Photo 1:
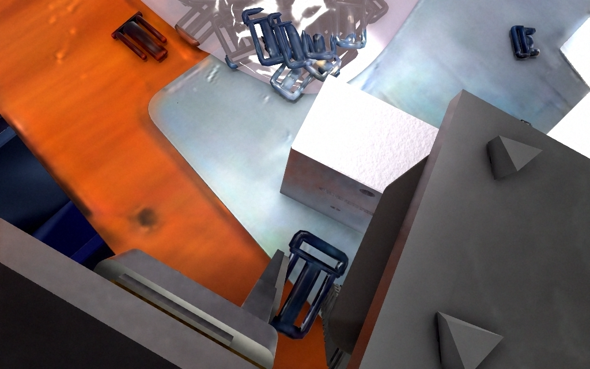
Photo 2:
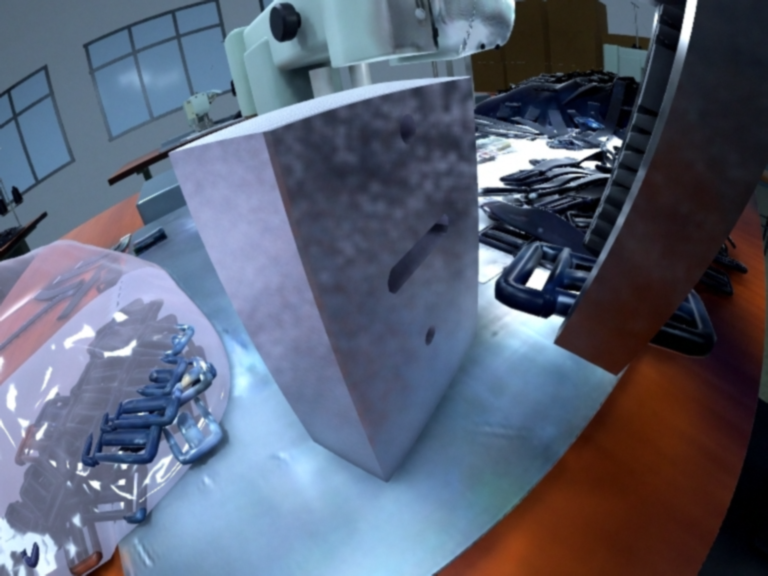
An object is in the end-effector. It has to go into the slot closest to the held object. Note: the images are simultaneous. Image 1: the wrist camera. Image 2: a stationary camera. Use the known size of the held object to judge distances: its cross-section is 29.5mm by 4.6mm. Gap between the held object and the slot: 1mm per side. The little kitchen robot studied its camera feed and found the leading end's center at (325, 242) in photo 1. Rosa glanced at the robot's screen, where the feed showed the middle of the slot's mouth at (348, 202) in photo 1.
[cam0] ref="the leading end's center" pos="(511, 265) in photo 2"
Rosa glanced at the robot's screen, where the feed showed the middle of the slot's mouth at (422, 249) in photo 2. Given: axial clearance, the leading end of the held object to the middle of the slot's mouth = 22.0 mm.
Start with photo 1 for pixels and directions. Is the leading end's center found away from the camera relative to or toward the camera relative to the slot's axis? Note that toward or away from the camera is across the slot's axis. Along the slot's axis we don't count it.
Toward

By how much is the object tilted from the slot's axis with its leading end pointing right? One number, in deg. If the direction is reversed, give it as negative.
3

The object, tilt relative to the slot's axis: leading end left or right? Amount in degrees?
Right, 3°

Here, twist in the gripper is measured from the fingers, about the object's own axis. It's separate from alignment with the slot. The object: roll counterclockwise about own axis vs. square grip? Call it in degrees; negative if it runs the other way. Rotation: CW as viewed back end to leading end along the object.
-12

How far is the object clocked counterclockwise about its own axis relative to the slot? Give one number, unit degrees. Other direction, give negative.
-11

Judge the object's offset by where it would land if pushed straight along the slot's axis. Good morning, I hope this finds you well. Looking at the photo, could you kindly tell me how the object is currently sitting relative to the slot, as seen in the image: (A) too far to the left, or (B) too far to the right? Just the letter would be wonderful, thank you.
A
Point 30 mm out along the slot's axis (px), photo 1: (322, 260)
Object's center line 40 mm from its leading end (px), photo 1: (283, 323)
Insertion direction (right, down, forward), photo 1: [0.44, -0.88, 0.20]
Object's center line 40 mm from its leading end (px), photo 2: (692, 318)
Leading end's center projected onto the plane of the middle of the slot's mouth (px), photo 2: (417, 246)
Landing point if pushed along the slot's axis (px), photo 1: (345, 199)
